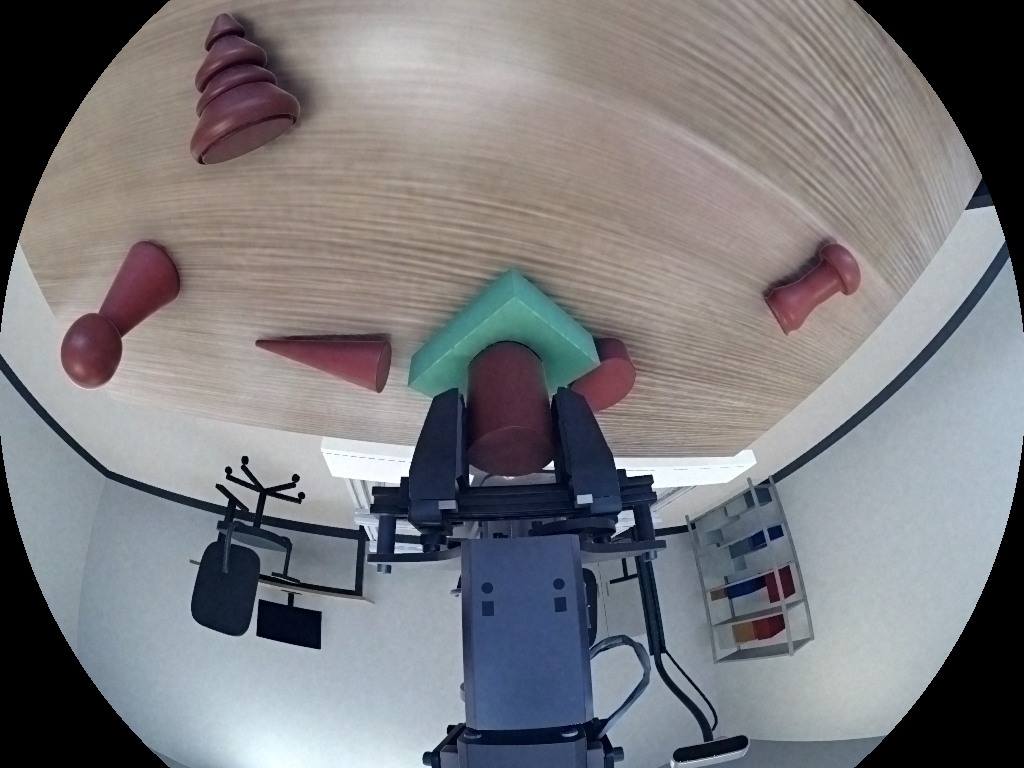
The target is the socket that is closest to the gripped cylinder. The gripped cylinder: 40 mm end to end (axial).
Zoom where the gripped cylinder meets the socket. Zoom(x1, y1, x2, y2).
zoom(440, 300, 630, 490)
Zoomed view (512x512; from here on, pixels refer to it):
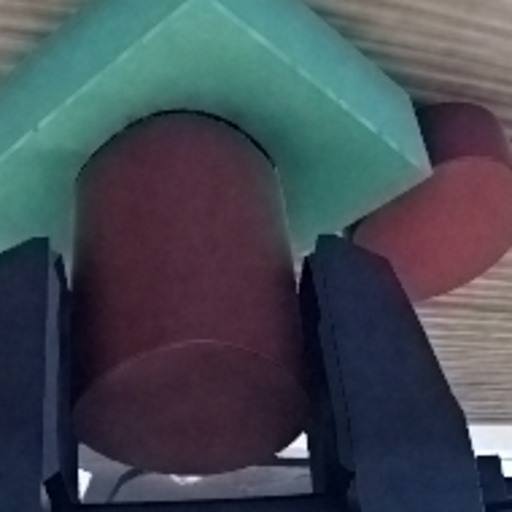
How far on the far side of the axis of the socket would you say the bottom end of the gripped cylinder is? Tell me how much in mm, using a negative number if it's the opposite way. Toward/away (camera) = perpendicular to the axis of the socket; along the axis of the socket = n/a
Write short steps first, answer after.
Leading end at (182, 198), socket at (183, 200)
Gap along the axis ≈ 2.0 mm
Pushed straight in, it lands at (181, 188)
Its miss has a component of 12.1 px nearer to the camera
Scale that way ≈ 3.86 px/mm
Offset = 12.1 / 3.86 = 3.1 mm
Answer: -3.1
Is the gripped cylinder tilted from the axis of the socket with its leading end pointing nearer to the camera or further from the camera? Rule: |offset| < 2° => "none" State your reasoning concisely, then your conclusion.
If it were straight, the gripped cylinder would be seen about 51° from end-on
It's seen about 50° from end-on
Its tail end leans 51 - 50 = 1° nearer to the camera, so its leading end points further from the camera
Answer: none
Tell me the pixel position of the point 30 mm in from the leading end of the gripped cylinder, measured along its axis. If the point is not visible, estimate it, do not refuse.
(196, 357)
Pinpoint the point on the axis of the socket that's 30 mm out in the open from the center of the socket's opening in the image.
(195, 357)
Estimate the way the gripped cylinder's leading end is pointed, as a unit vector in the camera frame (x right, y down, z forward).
[-0.08, -0.78, 0.62]
